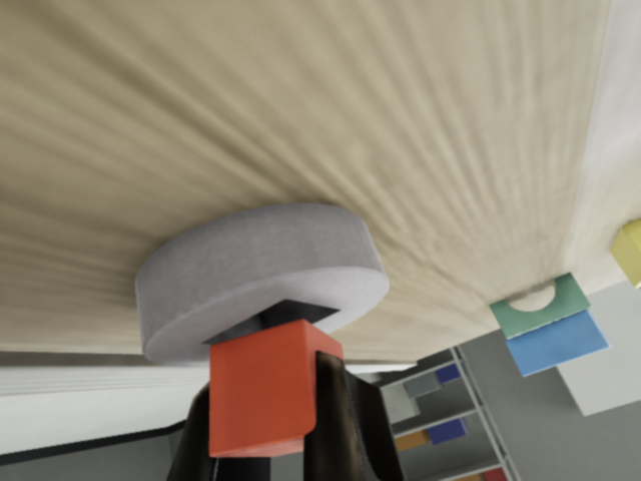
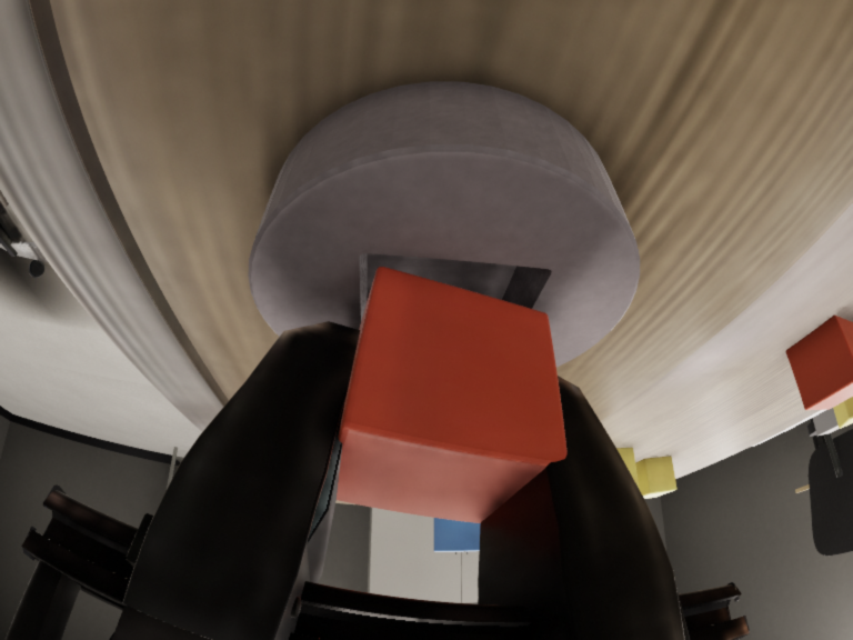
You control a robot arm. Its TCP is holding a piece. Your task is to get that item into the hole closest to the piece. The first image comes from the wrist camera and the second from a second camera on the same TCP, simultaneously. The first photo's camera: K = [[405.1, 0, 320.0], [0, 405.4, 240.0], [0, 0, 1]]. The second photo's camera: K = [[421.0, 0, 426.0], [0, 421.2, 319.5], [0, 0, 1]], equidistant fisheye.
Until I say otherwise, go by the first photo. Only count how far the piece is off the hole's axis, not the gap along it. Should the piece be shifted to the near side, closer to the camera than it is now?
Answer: Yes

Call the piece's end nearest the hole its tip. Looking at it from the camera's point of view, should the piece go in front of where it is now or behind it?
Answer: front

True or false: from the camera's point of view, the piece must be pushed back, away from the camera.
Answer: False

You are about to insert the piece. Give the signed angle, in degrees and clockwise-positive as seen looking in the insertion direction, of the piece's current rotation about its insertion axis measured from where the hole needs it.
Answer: +10°

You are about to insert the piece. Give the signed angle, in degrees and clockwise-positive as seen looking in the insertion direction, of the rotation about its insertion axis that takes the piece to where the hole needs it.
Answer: -10°

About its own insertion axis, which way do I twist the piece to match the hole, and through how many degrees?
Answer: Counterclockwise, through 10 degrees.

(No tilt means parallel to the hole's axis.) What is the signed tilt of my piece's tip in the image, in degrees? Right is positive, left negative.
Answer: 9°

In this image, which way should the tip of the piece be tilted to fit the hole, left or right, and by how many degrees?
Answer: Left, 9 degrees

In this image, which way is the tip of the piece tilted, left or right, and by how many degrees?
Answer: Right, 9 degrees

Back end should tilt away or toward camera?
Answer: away

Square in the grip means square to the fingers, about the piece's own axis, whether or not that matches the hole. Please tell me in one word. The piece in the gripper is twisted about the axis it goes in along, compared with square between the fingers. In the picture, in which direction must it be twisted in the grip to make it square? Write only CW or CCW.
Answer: CCW

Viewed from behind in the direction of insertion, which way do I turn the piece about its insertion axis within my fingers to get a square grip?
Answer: Anticlockwise
